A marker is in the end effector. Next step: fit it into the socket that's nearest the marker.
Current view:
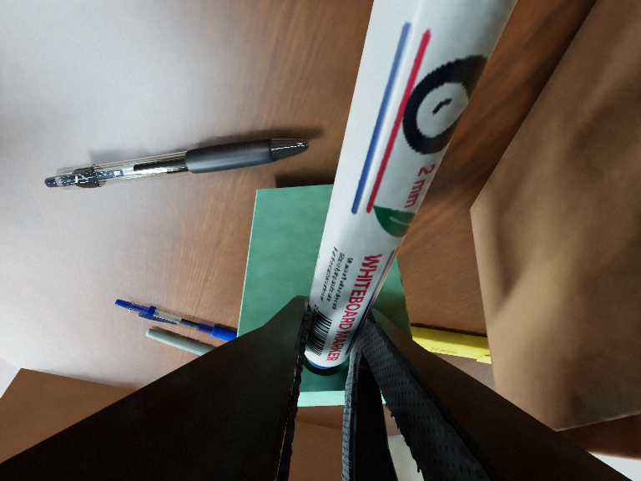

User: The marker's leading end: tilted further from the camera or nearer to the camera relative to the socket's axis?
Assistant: Nearer
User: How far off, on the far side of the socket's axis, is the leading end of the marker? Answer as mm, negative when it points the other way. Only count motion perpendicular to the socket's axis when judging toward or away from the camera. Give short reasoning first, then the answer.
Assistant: Leading end at [322, 352], socket at [325, 346]
Gap along the axis ≈ 1.5 mm
Pushed straight in, it lands at [322, 353]
Its miss has a component of 6.1 px nearer to the camera
Scale that way ≈ 2.95 px/mm
Offset = 6.1 / 2.95 = 2.1 mm
Answer: -2.1
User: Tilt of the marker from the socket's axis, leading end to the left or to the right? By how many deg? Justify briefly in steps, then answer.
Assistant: Leading end at [322, 352]
50 mm back along its center line: [354, 259]
If it were straight, that would be at [305, 273]
The difference has a component of 51.7 px to the right
At about 4.61 px/mm, that's 51.7 / 4.61 = 11.2 mm
Its rear end leans asin(11.2 / 50) = 13° that way, so its leading end points to the left
Answer: Left, 13°
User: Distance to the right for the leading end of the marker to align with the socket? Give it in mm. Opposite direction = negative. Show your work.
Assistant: Leading end at [322, 352], socket at [325, 346]
Gap along the axis ≈ 1.5 mm
Pushed straight in, it lands at [322, 353]
Its miss has a component of 4.3 px to the left
Scale that way ≈ 2.99 px/mm
Offset = 4.3 / 2.99 = 1.4 mm
Answer: 1.4
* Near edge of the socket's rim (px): [331, 375]
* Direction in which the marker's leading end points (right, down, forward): [-0.14, 0.65, 0.74]
